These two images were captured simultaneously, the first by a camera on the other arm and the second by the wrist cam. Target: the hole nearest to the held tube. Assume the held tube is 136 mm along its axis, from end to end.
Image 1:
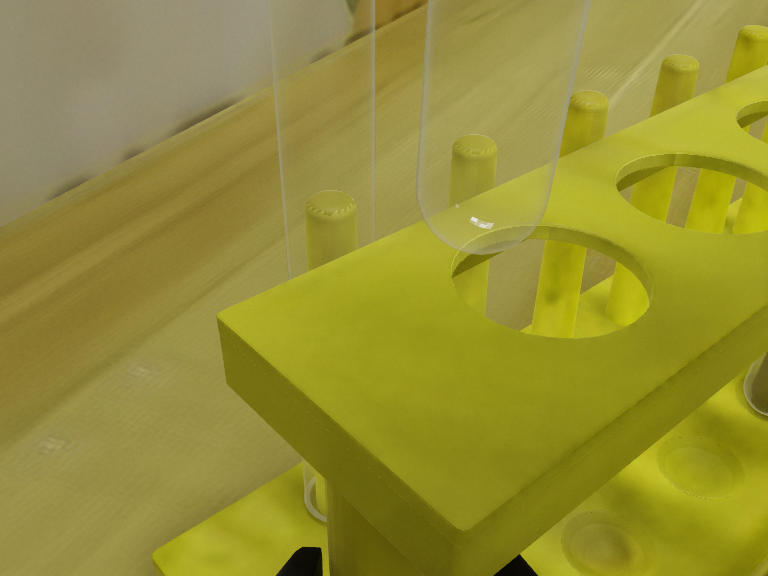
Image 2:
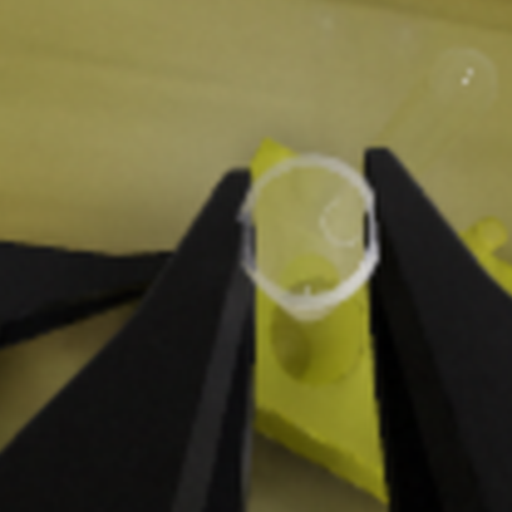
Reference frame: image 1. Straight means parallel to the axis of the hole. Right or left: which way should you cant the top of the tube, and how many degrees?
Left, 3 degrees

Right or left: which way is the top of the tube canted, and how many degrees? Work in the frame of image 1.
Right, 3 degrees

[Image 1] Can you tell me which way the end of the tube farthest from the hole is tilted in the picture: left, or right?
Right

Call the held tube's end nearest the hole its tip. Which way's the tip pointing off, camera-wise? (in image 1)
Away from the camera.

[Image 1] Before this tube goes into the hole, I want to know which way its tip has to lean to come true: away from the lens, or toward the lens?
Toward the lens

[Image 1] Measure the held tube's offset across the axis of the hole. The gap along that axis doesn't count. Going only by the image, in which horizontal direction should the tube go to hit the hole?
Rightward

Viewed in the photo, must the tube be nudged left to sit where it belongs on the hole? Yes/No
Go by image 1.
No

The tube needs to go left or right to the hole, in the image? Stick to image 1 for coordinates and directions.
Right
